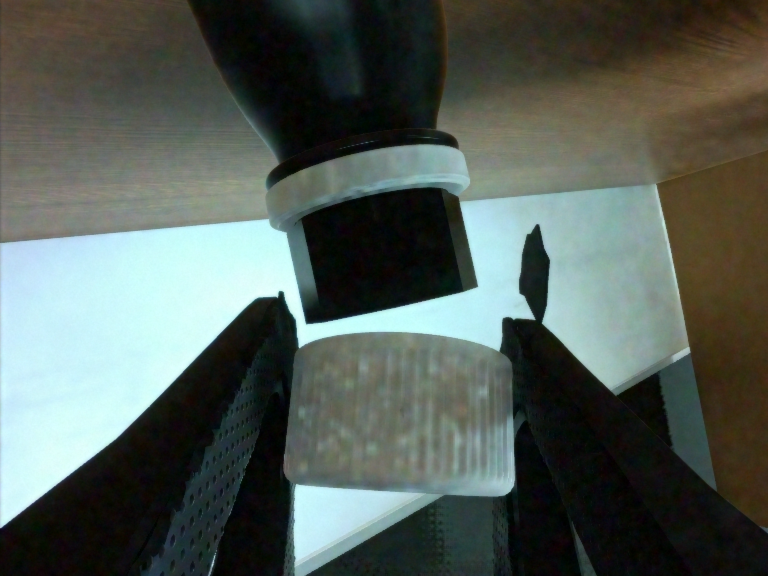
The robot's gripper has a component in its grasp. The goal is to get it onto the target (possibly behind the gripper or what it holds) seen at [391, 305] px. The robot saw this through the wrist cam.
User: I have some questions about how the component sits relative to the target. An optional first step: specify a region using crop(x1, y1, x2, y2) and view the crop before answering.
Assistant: crop(230, 196, 610, 576)
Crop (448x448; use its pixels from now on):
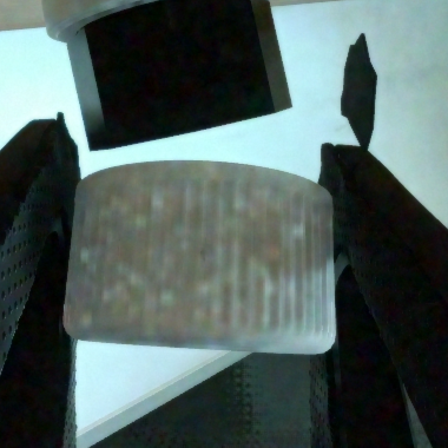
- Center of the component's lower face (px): [202, 199]
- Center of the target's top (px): [190, 129]
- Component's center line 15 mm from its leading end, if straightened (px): [229, 320]
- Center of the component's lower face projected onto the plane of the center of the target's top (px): [187, 130]
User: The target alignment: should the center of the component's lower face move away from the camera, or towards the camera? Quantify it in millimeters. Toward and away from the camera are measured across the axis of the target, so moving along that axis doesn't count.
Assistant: Can't tell exactly from this view: somewhere between 7.0 mm towards and 16.0 mm away. A closer look or another angle would help.
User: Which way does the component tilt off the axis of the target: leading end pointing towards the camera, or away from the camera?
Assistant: Away
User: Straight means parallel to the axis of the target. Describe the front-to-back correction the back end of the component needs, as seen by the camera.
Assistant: Leaning away from the camera
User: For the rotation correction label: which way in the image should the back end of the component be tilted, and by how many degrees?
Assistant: Right, 14°
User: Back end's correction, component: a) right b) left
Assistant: a
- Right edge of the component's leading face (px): [331, 203]
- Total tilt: 27°
